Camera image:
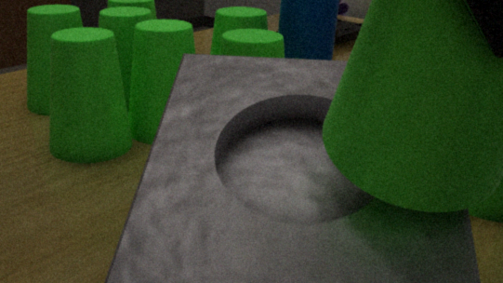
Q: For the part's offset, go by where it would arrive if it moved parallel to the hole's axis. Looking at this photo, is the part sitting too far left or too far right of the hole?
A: It's sitting too far right.

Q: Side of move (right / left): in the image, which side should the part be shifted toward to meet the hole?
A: Left

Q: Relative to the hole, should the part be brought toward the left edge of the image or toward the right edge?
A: It should be brought toward the left edge.

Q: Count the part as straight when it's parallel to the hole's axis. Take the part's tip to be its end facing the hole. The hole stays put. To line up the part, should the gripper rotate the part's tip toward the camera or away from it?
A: Rotate the tip 5° away from the camera.

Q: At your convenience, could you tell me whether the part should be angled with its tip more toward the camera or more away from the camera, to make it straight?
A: Away

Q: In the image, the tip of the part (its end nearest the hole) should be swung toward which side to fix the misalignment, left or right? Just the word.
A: right

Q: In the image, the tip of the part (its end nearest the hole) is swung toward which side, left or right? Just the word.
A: left

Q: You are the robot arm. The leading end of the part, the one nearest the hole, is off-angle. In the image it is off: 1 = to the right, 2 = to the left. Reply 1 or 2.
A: 2
